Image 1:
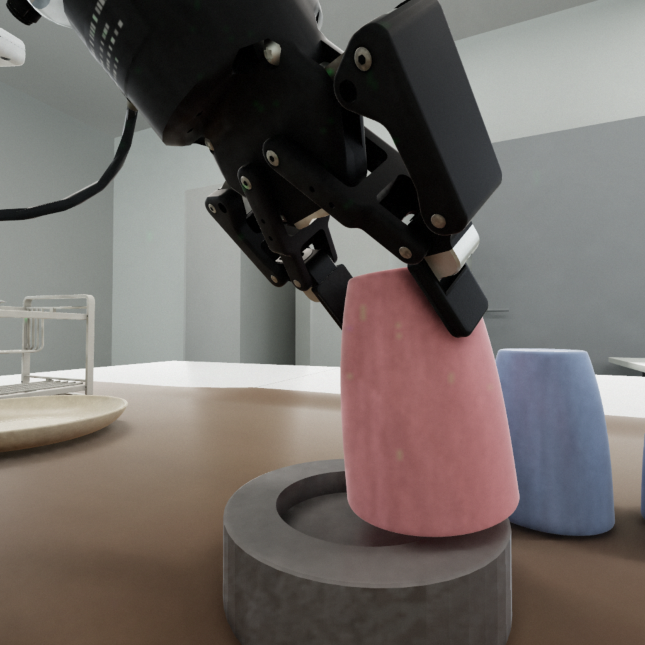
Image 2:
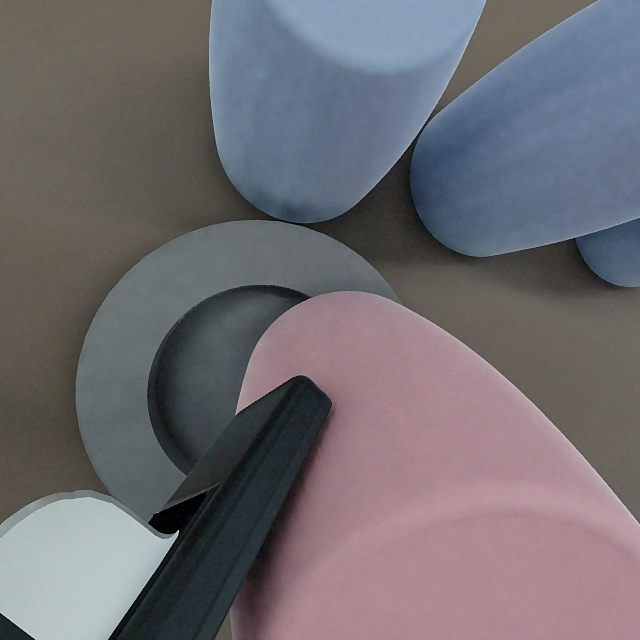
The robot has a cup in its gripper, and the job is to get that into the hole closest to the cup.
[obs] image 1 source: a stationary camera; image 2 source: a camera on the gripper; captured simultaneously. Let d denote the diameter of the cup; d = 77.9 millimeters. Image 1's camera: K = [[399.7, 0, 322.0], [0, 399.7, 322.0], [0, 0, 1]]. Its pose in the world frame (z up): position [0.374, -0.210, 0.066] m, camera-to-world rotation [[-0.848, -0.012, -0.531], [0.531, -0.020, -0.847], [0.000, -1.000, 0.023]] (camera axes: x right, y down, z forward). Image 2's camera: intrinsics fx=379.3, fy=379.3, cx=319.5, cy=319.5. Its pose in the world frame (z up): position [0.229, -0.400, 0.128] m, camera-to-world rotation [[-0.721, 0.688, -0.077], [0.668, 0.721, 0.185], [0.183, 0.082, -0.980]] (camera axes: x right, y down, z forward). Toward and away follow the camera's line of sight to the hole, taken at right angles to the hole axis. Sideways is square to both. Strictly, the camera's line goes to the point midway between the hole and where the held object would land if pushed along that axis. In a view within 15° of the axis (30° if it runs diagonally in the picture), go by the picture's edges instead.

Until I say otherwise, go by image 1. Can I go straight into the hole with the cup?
No. Swing the cup's back end 6.3° right and 3.7° away from the camera, pivoting on its leading end. Move the cup 31.7 mm left. Then push it straight in.
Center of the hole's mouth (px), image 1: x=362, y=500
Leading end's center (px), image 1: x=428, y=491
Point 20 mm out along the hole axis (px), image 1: x=362, y=459
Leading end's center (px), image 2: x=346, y=392
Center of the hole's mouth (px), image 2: x=262, y=393
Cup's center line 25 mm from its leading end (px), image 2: x=358, y=418
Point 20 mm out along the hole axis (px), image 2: x=264, y=409
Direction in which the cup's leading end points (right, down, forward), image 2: [-0.07, -0.15, 0.99]
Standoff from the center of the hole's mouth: 6.6 mm
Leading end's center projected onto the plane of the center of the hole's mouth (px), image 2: x=342, y=387
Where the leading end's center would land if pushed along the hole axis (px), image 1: x=429, y=505
